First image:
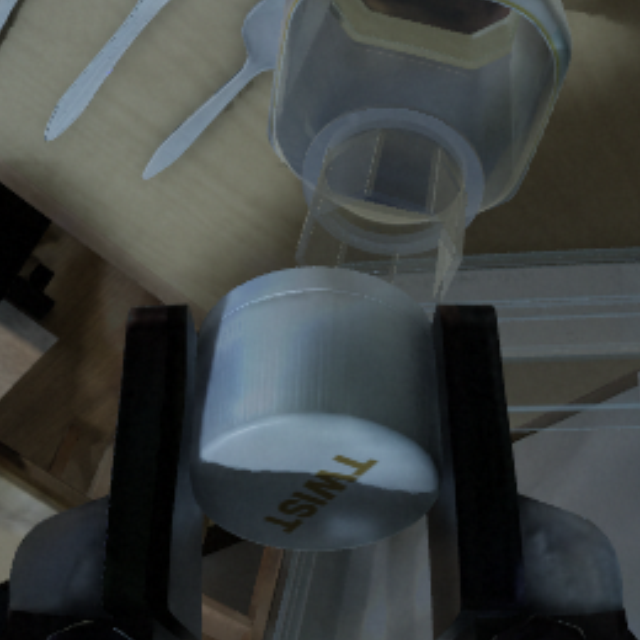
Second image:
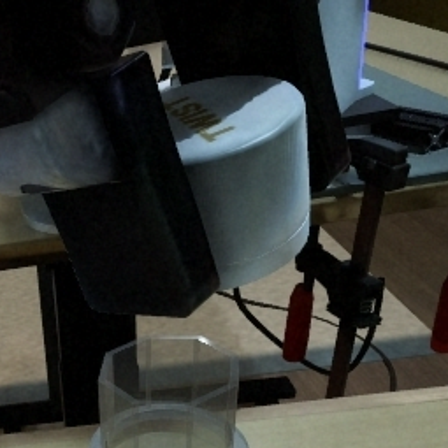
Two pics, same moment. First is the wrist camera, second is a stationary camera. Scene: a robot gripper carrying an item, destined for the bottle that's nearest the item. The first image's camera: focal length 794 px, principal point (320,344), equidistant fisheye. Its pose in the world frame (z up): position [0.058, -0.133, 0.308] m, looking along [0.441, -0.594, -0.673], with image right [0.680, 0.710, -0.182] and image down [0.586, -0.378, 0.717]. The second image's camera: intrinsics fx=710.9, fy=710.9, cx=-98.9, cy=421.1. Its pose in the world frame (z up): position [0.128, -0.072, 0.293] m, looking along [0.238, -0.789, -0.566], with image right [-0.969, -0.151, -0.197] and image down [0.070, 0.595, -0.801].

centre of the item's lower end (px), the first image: (315,356)
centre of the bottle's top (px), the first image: (376,258)
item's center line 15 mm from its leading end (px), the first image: (313,448)
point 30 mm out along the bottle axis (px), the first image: (346,406)
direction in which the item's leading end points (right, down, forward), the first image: [0.01, -0.73, 0.68]
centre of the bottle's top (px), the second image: (167,367)
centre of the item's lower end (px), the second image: (205,238)
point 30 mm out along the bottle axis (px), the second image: (170,218)
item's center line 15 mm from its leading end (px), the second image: (199,156)
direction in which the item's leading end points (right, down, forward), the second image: [0.33, 0.71, 0.63]
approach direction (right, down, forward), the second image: [0.20, 0.80, 0.57]
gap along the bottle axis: 25 mm
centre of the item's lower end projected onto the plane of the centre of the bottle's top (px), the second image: (199,361)
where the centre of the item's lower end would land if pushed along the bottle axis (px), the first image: (345,238)
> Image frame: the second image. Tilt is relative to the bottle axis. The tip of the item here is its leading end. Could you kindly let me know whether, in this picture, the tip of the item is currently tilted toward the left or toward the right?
The tip is tilted toward the right.
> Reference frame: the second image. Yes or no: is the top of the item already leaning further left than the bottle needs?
yes
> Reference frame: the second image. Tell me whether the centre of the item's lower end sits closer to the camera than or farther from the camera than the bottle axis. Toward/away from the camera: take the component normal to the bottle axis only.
farther
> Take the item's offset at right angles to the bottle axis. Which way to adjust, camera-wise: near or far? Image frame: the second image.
Near.
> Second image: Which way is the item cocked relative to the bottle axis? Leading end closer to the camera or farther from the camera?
farther
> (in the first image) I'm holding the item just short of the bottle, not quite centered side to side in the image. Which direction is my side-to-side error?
Leftward.
